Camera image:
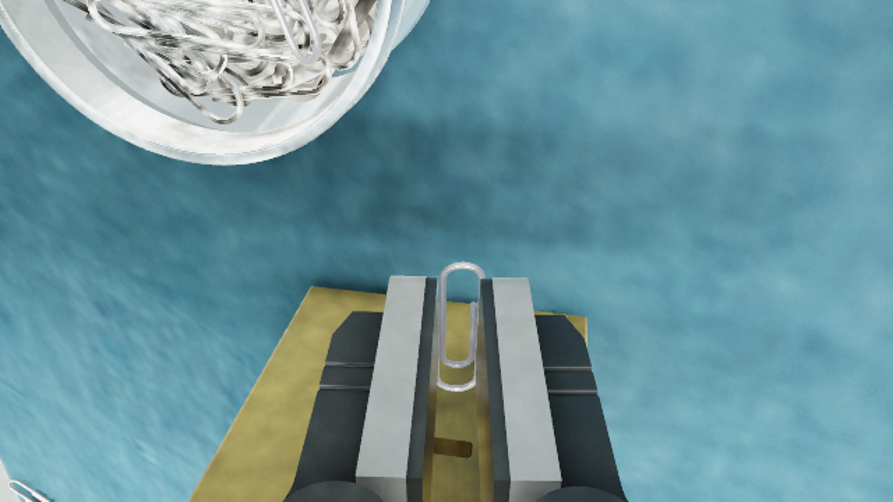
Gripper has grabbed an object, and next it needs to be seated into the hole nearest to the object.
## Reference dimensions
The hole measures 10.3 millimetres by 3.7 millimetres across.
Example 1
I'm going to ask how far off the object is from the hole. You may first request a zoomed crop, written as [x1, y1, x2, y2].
[320, 190, 630, 500]
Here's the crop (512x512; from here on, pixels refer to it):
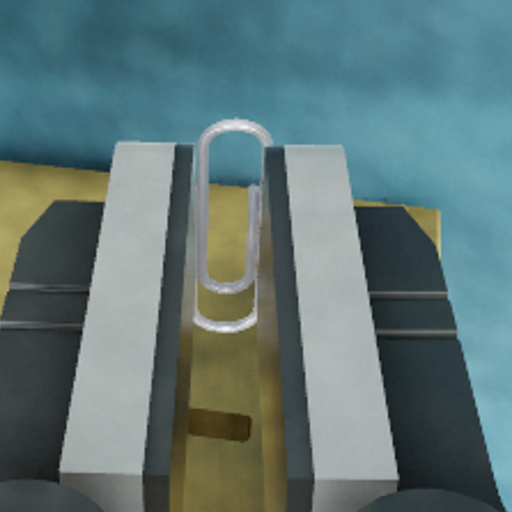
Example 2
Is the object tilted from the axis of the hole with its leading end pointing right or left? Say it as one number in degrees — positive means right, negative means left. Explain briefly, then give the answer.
Leading end at (224, 330)
20 mm back along its center line: (228, 193)
If it were straight, that would be at (230, 168)
The difference has a component of 1.2 px left
At about 11.1 px/mm, that's 1.2 / 11.1 = 0.1 mm
Its rear end leans asin(0.1 / 20) = 0° that way
Final answer: 0
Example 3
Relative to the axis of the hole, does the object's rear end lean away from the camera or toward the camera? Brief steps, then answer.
If it were straight, the object would be seen about 46° from end-on
It's seen about 37° from end-on
Its rear end leans 46 - 37 = 9° toward the camera, so its leading end points away from the camera
Final answer: Toward
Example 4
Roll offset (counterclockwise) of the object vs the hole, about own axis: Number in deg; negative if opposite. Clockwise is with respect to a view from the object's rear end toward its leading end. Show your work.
Across its leading end, its midline runs from (194, 330) to (254, 330)
Matched to the hole, that would run from (195, 326) to (254, 334)
So it's rolled about 9° counterclockwise
Final answer: 9
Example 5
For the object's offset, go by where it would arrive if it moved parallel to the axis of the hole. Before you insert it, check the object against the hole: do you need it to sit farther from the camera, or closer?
Closer
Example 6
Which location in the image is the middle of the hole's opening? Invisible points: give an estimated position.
(203, 422)
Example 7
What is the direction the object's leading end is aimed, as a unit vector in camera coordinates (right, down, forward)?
[-0.01, 0.74, 0.67]
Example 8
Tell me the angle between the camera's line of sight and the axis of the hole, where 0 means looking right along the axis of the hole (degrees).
42°
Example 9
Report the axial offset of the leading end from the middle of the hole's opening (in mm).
11.7 mm
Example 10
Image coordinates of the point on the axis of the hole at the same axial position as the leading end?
(205, 341)
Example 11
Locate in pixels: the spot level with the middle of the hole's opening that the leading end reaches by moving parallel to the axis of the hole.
(222, 411)
